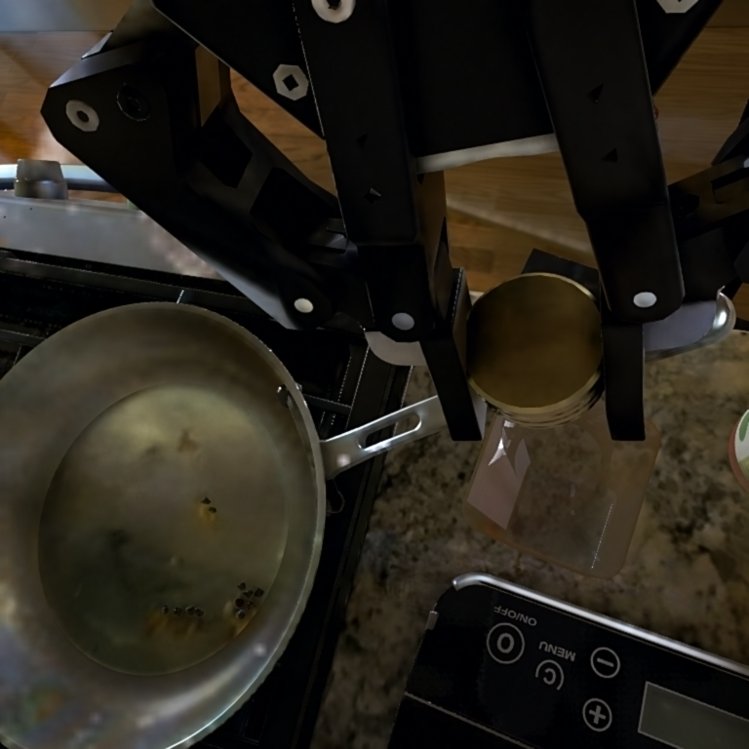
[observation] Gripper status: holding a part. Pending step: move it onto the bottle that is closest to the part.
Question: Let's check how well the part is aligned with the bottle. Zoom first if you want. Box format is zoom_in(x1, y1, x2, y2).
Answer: zoom_in(390, 230, 730, 570)
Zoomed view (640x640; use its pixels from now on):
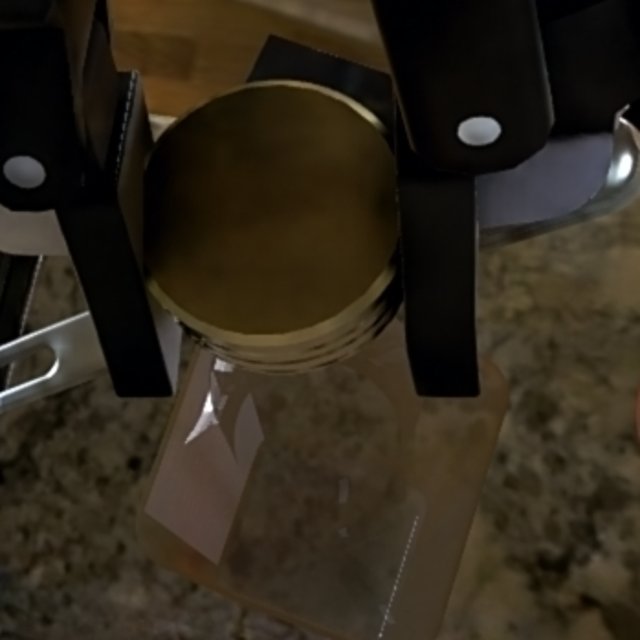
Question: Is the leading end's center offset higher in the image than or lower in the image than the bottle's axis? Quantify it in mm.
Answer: higher, 16.0 mm
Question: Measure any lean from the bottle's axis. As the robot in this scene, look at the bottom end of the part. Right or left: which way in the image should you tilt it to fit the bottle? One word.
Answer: left
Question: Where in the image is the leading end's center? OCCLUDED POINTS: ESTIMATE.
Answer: (281, 250)
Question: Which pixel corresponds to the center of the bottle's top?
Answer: (313, 382)
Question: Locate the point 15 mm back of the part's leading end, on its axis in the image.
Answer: (266, 211)
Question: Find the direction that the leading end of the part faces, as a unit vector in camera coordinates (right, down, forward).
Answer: [0.35, 0.27, 0.90]
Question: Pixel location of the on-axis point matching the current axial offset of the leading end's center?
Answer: (313, 377)
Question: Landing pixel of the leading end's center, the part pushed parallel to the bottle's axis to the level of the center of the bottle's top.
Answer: (282, 256)
